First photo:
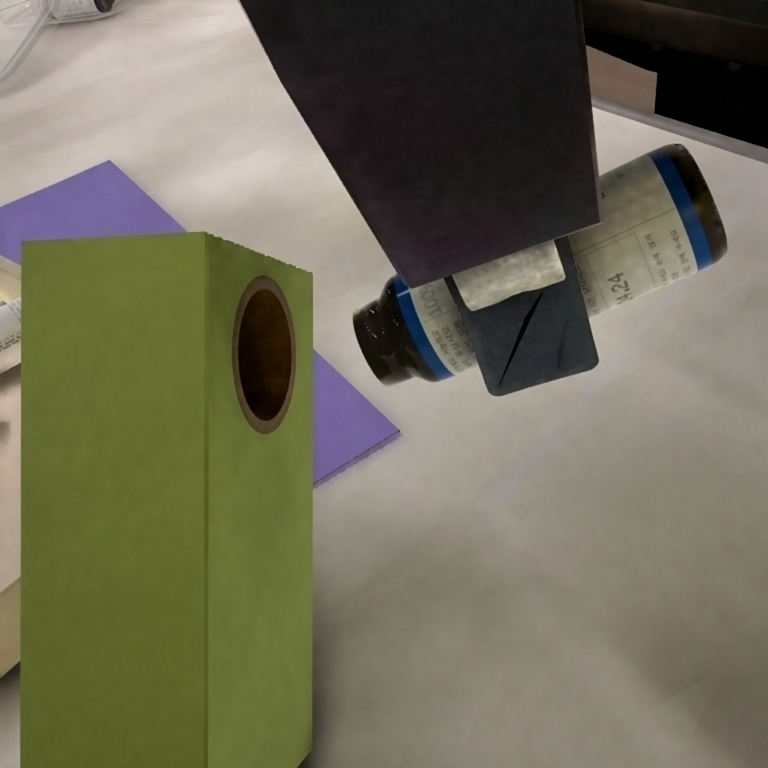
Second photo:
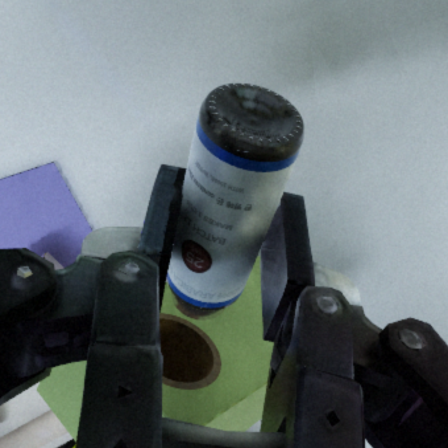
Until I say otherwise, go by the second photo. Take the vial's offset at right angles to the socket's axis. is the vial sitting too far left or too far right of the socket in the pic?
too far left
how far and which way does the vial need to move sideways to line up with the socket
1.5 mm right
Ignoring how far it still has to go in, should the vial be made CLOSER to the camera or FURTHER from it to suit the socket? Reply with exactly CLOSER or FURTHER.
FURTHER
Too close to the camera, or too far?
Too close.
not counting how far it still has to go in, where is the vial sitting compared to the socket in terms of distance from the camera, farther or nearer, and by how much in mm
nearer, 0.7 mm
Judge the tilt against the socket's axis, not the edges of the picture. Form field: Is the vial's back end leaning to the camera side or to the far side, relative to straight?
The back end leans 22° to the camera side.
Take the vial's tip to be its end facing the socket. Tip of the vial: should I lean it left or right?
Left.
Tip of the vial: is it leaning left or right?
Right.
